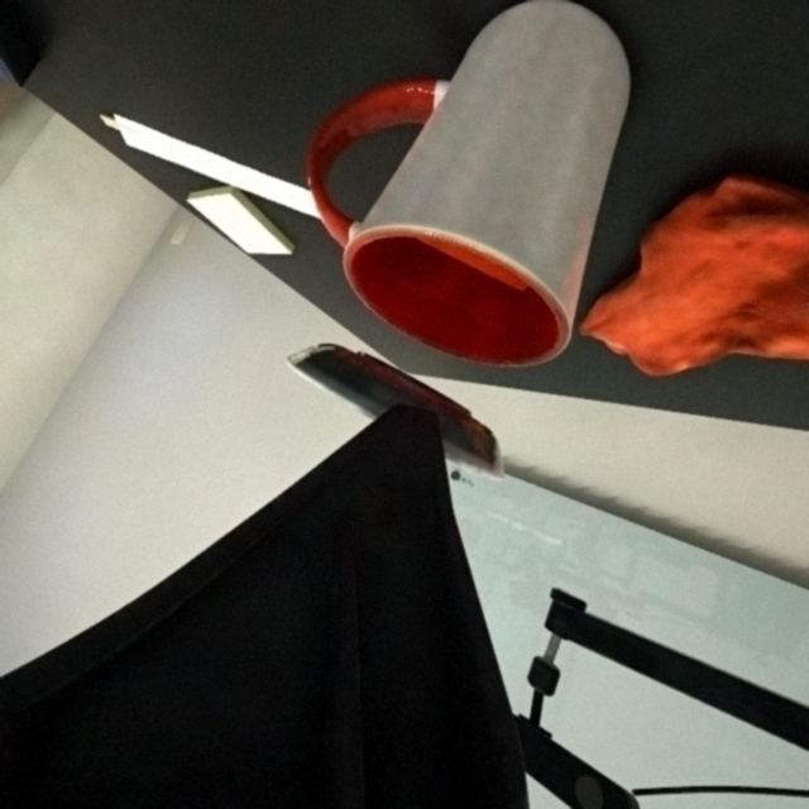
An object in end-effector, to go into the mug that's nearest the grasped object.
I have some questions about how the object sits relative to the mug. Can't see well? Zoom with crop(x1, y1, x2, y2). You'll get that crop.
crop(290, 70, 680, 460)
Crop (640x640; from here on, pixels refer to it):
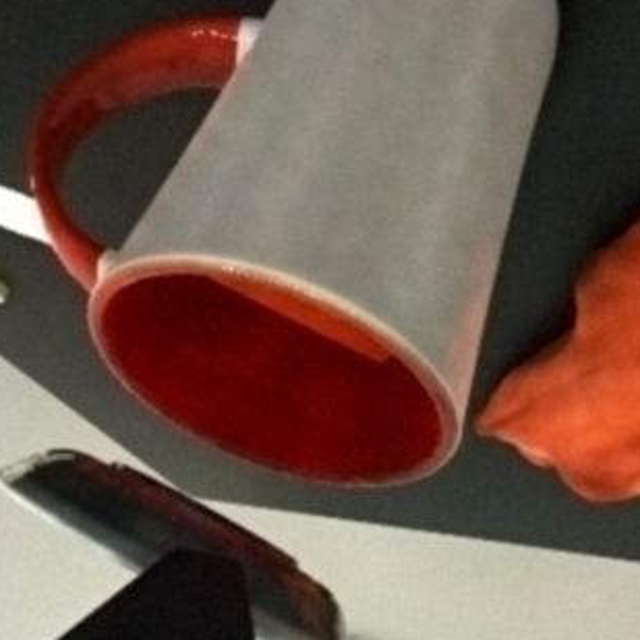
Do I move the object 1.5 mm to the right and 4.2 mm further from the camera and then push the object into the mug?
No. Swing the object's tail end 6° to the right and 12° nearer to the camera, pivoting on its leading end. Then make that move, and guide it straight in.
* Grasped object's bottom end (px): [206, 512]
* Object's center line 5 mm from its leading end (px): [195, 531]
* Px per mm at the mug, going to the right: 4.2
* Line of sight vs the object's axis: 88°
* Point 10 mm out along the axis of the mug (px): [245, 436]
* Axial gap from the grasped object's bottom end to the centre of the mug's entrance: 31.6 mm
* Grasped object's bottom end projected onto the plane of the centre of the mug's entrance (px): [258, 390]
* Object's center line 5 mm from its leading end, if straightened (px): [198, 532]
